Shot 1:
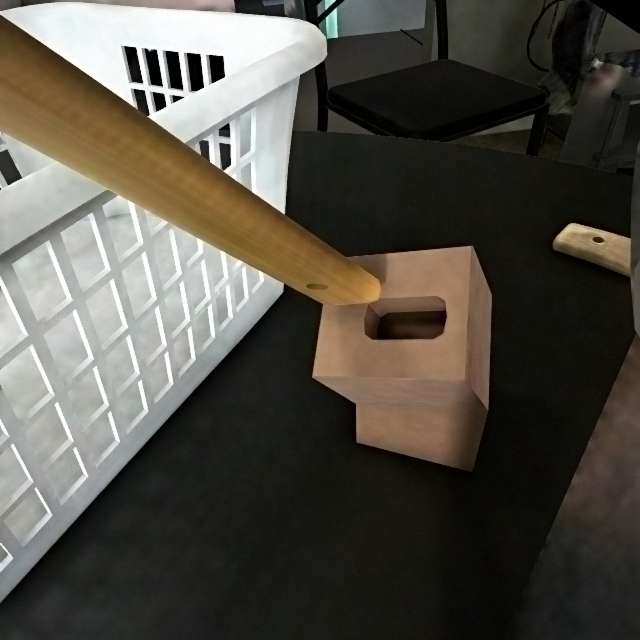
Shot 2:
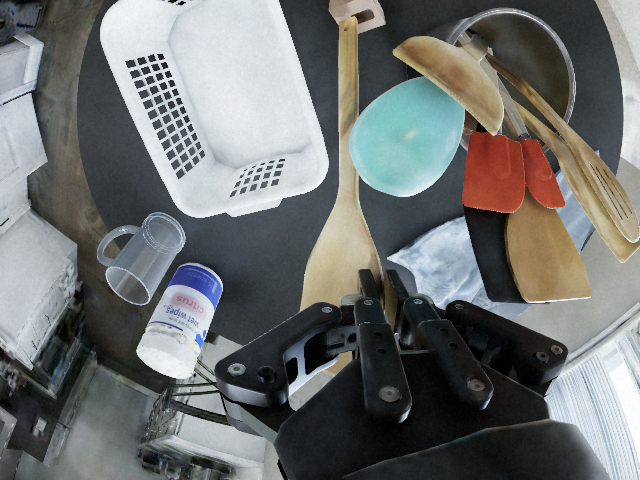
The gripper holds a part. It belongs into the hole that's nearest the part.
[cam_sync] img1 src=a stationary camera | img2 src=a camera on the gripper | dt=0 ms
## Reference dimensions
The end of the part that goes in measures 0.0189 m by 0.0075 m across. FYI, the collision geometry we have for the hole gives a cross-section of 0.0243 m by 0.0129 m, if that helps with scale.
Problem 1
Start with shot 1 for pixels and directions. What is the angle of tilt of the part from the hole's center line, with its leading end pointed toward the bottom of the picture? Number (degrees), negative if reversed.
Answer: -7
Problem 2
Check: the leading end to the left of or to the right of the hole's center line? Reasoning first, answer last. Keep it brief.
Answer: Leading end at (353, 294), hole at (403, 318)
Gap along the axis ≈ 6.6 mm
Pushed straight in, it lands at (361, 303)
Its miss has a component of 42.1 px to the left
Scale that way ≈ 3.3 px/mm
Offset = 42.1 / 3.3 = 12.8 mm
Final answer: left
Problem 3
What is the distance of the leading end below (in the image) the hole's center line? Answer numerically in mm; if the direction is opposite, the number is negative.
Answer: -7.3
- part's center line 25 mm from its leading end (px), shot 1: (308, 266)
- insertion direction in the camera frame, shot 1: [0.43, 0.36, 0.83]
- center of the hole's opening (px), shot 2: (362, 16)
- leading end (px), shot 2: (348, 20)
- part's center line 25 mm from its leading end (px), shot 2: (348, 34)
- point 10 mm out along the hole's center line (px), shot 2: (362, 21)
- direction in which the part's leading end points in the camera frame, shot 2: [0.06, -0.98, 0.20]
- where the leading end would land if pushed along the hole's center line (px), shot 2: (348, 17)
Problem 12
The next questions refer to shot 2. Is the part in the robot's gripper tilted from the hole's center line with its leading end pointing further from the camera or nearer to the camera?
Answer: nearer
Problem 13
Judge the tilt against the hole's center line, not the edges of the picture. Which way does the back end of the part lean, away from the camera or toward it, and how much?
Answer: Away from the camera, 8 degrees.
